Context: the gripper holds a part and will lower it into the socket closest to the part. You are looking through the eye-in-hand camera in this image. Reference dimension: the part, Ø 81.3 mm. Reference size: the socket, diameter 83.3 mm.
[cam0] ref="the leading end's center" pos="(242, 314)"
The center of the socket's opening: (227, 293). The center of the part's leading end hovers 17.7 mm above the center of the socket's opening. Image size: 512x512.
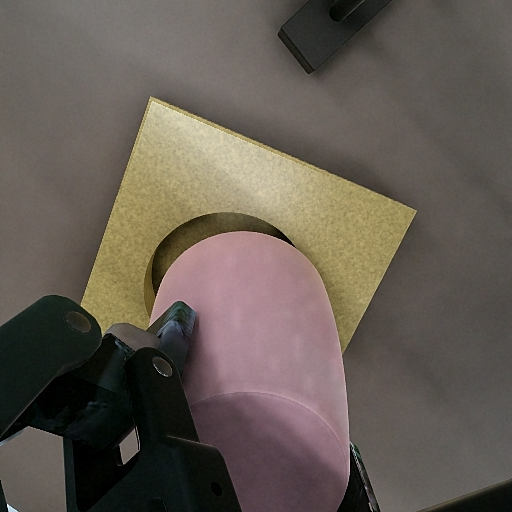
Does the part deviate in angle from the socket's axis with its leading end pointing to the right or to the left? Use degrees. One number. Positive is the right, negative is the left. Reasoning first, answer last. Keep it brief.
Leading end at (242, 314)
50 mm back along its center line: (243, 369)
If it were straight, that would be at (245, 370)
The difference has a component of 2.3 px to the left
At about 2.74 px/mm, that's 2.3 / 2.74 = 0.8 mm
Its tail end leans asin(0.8 / 50) = 1° that way, so its leading end points to the right
Answer: +1

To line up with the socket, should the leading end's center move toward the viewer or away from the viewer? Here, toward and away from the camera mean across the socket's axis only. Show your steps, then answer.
Leading end at (242, 314), socket at (227, 293)
Gap along the axis ≈ 17.7 mm
Pushed straight in, it lands at (241, 300)
Its miss has a component of 7.5 px away from the viewer
Scale that way ≈ 1.84 px/mm
Offset = 7.5 / 1.84 = 4.1 mm
Answer: Toward

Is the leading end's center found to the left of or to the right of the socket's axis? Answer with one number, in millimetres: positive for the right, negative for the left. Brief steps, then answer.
Leading end at (242, 314), socket at (227, 293)
Gap along the axis ≈ 17.7 mm
Pushed straight in, it lands at (241, 300)
Its miss has a component of 14.5 px to the right
Scale that way ≈ 1.97 px/mm
Offset = 14.5 / 1.97 = 7.4 mm
Answer: +7.4

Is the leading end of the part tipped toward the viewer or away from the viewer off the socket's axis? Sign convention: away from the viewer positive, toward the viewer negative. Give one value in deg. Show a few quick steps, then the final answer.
If it were straight, the part would be seen about 24° from end-on
It's seen about 24° from end-on
Its tail end leans 24 - 24 = 0°
Answer: 0
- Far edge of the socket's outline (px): (228, 366)
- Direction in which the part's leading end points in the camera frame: [-0.04, -0.28, 0.96]
